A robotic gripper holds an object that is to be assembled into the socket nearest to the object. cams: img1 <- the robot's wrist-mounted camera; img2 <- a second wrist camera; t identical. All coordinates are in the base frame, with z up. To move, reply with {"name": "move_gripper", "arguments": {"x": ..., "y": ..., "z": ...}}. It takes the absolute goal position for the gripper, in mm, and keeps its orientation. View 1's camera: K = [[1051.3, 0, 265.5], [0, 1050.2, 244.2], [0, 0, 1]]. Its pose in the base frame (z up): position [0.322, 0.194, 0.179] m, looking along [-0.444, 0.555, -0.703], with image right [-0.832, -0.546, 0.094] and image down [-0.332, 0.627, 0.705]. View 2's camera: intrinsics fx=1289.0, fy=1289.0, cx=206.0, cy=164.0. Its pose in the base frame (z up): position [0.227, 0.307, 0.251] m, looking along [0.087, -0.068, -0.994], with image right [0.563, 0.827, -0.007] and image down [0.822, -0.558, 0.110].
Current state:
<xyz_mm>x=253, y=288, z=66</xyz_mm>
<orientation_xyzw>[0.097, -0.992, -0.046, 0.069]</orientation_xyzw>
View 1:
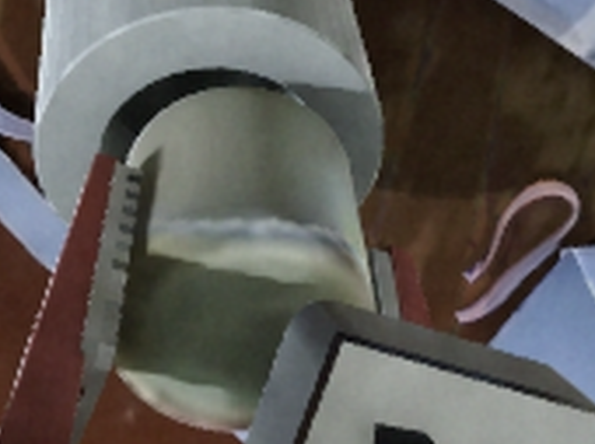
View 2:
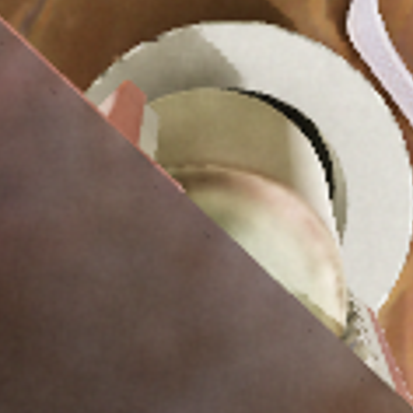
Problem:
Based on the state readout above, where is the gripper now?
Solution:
x=253, y=288, z=66
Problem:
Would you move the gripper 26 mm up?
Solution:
{"name": "move_gripper", "arguments": {"x": 253, "y": 288, "z": 92}}
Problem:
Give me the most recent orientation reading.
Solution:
[0.097, -0.992, -0.046, 0.069]
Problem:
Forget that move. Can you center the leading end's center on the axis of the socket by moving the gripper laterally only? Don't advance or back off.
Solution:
{"name": "move_gripper", "arguments": {"x": 256, "y": 290, "z": 66}}
